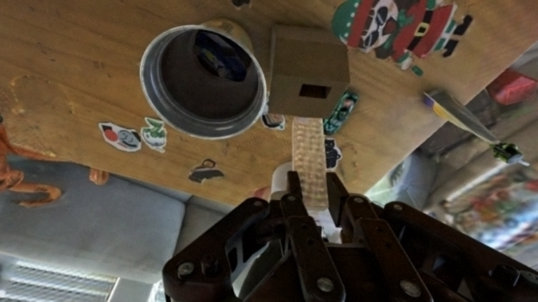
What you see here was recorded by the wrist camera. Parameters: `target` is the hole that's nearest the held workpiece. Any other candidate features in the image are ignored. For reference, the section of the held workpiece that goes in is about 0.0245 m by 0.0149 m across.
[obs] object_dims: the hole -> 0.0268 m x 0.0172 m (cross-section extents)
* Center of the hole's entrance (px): (314, 91)
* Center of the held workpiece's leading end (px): (306, 122)
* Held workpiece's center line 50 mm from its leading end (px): (309, 176)
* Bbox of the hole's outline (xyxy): [298, 83, 332, 99]
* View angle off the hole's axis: 50 degrees
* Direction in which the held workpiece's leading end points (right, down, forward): [0.04, -0.89, 0.45]
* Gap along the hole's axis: 32.8 mm
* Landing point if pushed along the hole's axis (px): (306, 92)
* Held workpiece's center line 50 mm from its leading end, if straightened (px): (306, 177)
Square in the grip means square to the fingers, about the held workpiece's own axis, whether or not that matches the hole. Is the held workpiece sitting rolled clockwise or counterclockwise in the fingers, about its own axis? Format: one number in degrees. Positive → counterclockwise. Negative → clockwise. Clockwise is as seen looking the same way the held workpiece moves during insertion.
1
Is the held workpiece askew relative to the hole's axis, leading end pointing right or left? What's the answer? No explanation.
Left
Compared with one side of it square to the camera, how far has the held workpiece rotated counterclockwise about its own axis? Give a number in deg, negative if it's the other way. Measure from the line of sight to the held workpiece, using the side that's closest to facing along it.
-9
